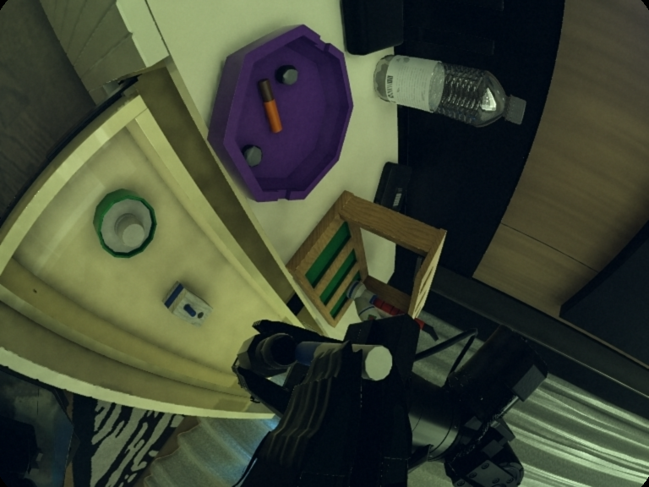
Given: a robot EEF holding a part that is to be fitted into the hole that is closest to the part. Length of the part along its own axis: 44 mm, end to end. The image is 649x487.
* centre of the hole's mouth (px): [284, 350]
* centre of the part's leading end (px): [304, 352]
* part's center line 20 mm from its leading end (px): [330, 356]
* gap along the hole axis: 2.4 mm
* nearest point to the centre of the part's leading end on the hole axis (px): [286, 349]
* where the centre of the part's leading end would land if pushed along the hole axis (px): [302, 353]
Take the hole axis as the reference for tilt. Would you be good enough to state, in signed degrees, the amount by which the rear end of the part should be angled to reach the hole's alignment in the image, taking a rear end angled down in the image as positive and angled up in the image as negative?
-9.4°
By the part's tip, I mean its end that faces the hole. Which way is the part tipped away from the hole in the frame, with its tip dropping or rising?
rising
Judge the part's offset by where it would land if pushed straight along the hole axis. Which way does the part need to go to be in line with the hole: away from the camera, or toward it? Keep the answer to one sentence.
It needs to go toward the camera.
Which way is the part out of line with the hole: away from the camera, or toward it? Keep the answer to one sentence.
It is out of line away from the camera.
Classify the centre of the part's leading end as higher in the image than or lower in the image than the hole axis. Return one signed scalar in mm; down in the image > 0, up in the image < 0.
2.8
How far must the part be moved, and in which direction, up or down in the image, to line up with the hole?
2.8 mm up
